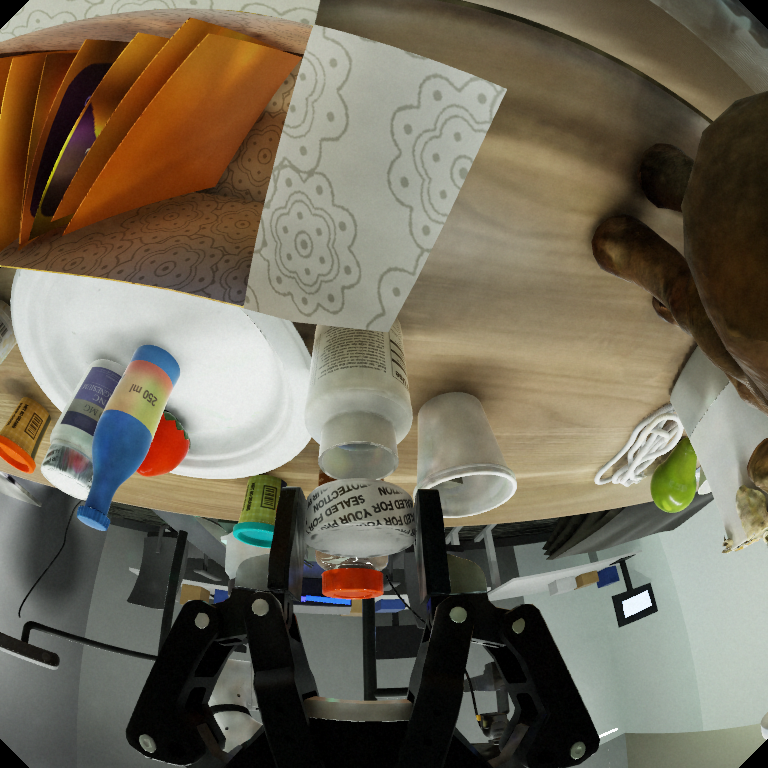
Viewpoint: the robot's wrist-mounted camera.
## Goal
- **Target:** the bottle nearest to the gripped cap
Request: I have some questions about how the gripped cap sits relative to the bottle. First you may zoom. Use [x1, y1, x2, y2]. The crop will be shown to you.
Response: [290, 420, 450, 580]
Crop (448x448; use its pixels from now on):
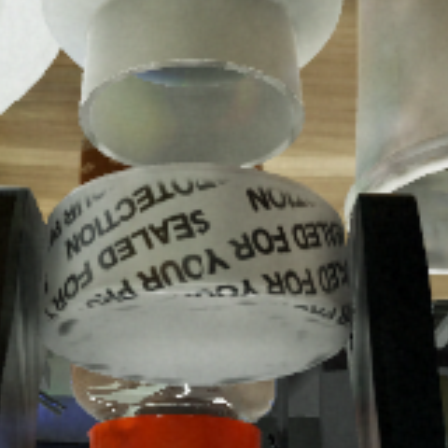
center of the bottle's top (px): (191,124)
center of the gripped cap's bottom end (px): (195,227)
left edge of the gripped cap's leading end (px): (49,224)
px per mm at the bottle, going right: 7.3
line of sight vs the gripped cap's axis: 64°
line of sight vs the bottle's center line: 59°
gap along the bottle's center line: 15 mm
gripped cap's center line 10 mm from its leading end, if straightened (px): (196,297)
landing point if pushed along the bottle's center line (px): (194,131)
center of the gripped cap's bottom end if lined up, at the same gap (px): (192,220)
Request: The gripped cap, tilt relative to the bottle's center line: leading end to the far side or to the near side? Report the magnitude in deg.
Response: 1° to the far side
